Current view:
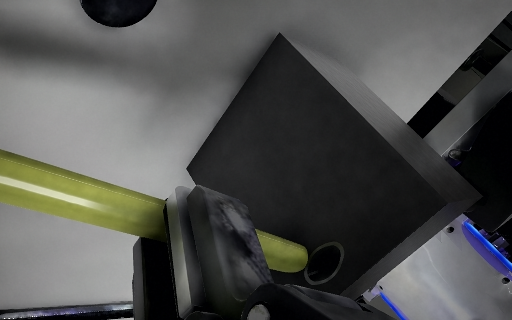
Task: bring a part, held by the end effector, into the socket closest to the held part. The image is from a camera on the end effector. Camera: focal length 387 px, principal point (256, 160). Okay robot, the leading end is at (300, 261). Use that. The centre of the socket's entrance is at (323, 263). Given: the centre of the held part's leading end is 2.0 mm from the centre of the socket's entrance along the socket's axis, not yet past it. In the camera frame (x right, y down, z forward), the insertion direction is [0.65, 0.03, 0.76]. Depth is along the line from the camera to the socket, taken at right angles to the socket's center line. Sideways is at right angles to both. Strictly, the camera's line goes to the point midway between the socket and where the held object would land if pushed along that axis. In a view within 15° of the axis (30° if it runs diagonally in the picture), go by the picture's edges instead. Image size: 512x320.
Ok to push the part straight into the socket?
Not yet. Swing the part's rear end 22 deg toward the bottom of the picture and 5 deg toward the viewer, pivoting on its leading end. Move the part 3.1 mm toward the bottom of the picture and 7.5 mm toward the viewer. Then guide it straight in.
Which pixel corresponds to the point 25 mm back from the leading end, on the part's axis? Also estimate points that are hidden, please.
(246, 245)
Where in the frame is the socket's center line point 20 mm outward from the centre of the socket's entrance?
(289, 274)
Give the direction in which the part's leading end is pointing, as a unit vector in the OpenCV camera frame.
[0.76, 0.34, 0.55]
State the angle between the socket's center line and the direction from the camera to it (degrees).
33
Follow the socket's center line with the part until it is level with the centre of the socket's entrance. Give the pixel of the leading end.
(303, 260)
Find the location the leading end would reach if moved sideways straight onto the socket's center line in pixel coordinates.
(320, 264)
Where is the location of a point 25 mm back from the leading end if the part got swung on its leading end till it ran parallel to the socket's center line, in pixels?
(254, 274)
